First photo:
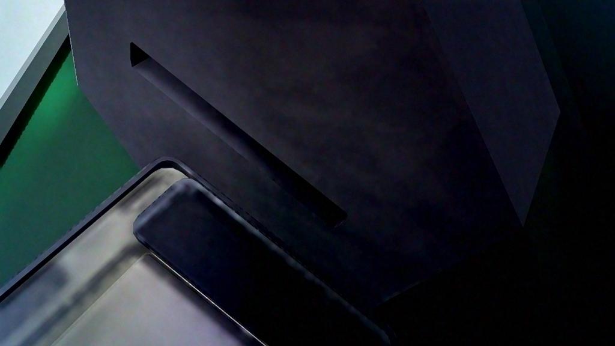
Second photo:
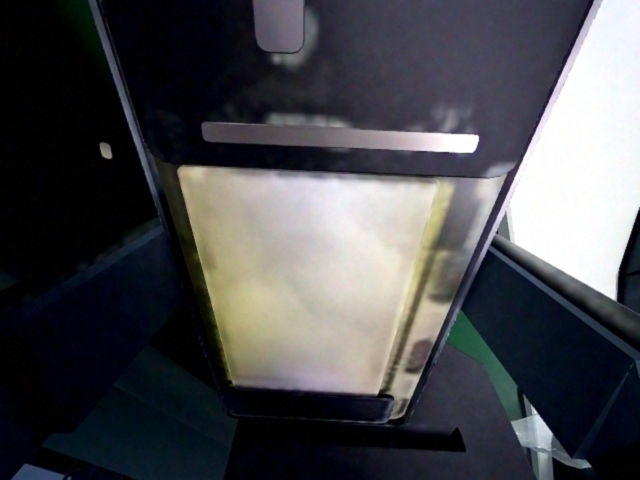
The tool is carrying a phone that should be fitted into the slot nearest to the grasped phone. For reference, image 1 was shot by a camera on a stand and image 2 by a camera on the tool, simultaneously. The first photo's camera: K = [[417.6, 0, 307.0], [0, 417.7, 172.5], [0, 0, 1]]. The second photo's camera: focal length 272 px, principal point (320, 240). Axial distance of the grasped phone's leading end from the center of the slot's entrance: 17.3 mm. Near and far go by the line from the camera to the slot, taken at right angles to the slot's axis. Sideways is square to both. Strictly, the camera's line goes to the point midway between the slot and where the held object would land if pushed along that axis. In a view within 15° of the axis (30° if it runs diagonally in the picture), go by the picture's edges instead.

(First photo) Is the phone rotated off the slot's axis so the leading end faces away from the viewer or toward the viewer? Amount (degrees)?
3° toward
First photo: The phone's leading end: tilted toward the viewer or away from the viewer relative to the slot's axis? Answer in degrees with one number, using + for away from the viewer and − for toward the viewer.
-3
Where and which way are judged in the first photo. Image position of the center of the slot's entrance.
(233, 136)
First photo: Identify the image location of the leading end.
(280, 245)
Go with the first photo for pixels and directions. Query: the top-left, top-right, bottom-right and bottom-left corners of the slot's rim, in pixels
(130, 40), (349, 215), (334, 230), (130, 66)
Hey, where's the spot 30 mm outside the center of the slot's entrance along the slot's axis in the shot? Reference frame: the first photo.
(156, 203)
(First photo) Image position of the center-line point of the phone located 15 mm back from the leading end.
(244, 290)
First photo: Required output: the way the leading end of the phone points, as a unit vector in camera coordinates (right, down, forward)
[0.54, -0.63, 0.56]
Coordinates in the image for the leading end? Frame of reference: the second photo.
(316, 413)
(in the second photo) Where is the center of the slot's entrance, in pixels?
(378, 433)
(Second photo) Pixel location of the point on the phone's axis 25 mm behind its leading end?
(317, 382)
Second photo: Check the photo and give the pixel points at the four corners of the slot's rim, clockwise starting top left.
(295, 416), (458, 426), (467, 452), (293, 441)
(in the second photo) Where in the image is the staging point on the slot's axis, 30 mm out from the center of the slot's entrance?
(391, 406)
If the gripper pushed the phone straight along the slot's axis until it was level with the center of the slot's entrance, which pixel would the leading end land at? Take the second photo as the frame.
(314, 428)
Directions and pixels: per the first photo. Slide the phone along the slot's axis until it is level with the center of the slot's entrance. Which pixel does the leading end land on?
(314, 202)
